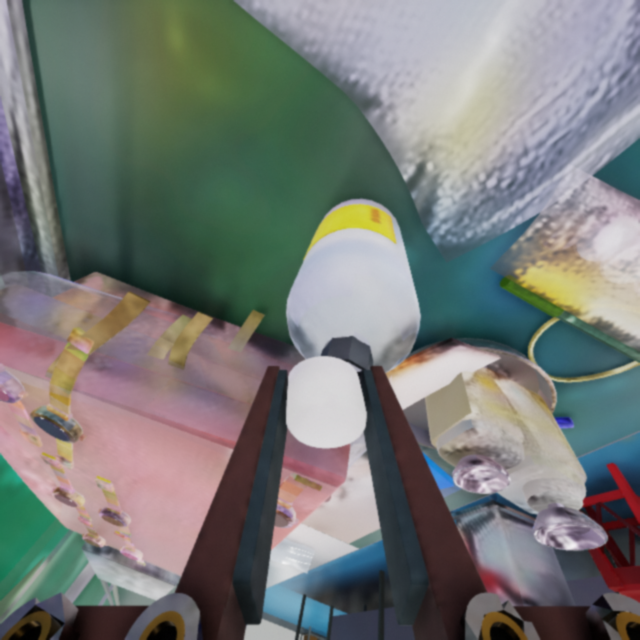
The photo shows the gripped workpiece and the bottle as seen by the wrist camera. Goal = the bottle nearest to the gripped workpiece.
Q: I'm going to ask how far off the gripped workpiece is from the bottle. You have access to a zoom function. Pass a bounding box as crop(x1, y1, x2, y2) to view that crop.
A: crop(240, 300, 410, 470)
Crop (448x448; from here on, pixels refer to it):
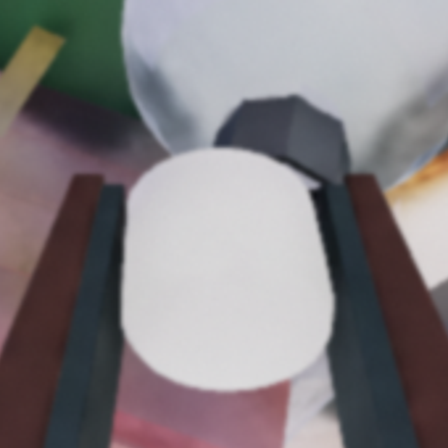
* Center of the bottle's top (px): [271, 211]
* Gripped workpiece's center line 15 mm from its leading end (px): [221, 305]
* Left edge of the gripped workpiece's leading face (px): [124, 211]
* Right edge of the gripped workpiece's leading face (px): [312, 226]
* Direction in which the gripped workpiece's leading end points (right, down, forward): [-0.01, -0.56, 0.83]
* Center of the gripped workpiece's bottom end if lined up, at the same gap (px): [266, 239]
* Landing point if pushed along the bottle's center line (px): [226, 192]

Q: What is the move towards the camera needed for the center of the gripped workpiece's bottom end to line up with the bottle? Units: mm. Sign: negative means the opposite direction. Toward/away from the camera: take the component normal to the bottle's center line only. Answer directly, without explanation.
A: -1.8

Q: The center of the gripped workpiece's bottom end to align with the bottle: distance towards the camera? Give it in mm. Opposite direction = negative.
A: -1.8

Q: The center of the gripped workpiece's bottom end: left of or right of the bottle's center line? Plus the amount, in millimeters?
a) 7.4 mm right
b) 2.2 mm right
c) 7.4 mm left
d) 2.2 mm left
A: c
